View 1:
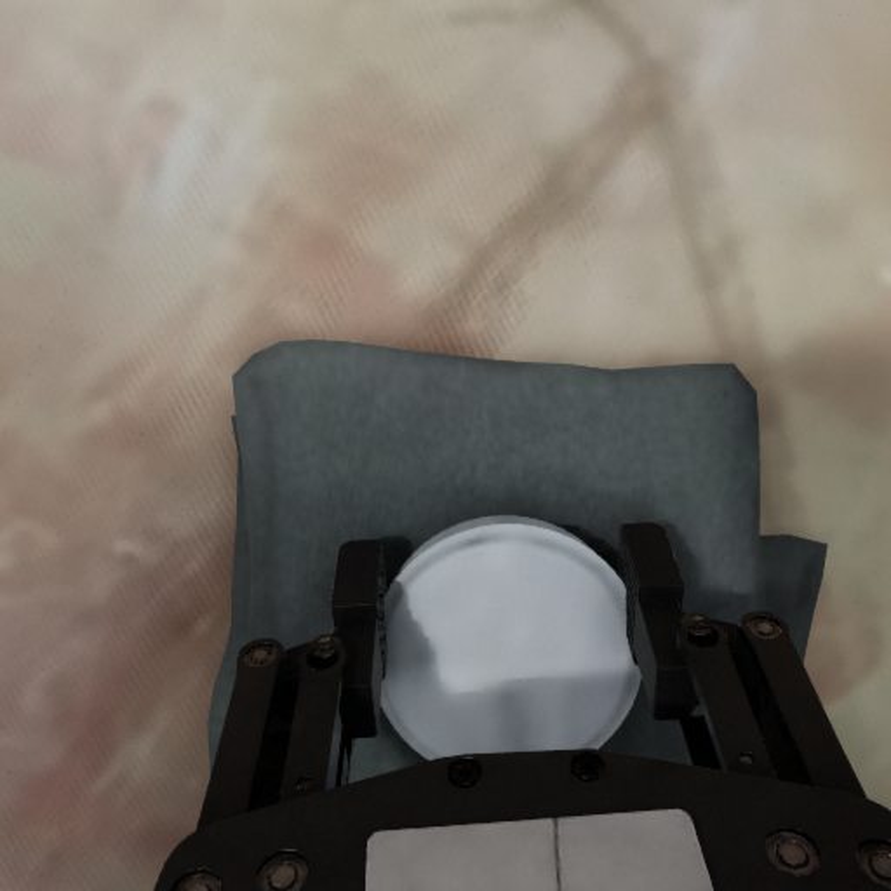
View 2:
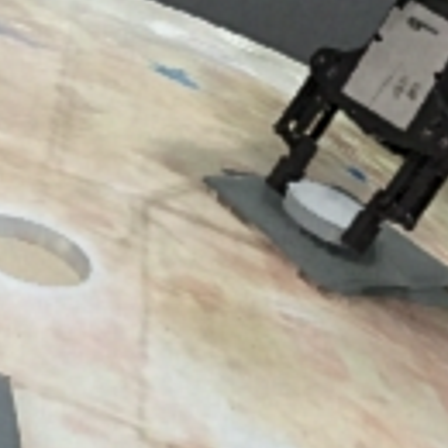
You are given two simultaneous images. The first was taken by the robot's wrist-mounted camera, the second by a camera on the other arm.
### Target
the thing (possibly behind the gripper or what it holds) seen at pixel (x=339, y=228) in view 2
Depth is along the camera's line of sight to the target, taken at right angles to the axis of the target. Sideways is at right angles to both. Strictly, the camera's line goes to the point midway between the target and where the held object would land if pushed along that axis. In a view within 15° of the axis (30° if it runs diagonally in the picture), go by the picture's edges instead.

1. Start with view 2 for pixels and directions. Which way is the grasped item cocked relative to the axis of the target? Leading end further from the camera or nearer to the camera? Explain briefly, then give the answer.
If it were straight, the grasped item would be seen about 73° from end-on
It's seen about 70° from end-on
Its rear end leans 73 - 70 = 3° nearer to the camera, so its leading end points further from the camera
Final answer: Further
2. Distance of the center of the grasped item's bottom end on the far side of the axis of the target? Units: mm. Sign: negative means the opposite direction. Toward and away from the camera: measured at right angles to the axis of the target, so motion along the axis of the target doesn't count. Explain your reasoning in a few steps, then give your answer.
View 2: leading end at (326,221), target at (339,228)
View 1: leading end at (503,636), target at (509,703)
Let g be the gap along the axis, d the offset away from view 2's camera, and s the offset to the right in view 2
s ≈ -7.3 mm
In view 2 it looks -0.4 mm out along the axis: 0.96 g + 0.29 d = -0.4
In view 1 it looks -12.8 mm out along the axis: 0.5 g + 0.8 d + 0.34 s = -12.8
Solving: g = 4.3 mm, d = -15.6 mm
Final answer: -15.6
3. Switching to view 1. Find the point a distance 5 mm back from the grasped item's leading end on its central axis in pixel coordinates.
(505,646)
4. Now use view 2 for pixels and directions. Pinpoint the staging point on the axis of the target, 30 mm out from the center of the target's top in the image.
(362,180)
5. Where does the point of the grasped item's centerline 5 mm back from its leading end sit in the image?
(330,213)
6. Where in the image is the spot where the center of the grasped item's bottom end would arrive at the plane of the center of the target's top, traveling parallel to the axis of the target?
(323,228)
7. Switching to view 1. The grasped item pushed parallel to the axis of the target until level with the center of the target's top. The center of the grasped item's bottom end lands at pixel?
(502,626)
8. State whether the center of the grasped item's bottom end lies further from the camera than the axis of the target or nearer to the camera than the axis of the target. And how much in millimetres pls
17.3 mm nearer
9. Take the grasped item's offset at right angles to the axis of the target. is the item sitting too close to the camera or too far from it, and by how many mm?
too close to the camera, 17.3 mm
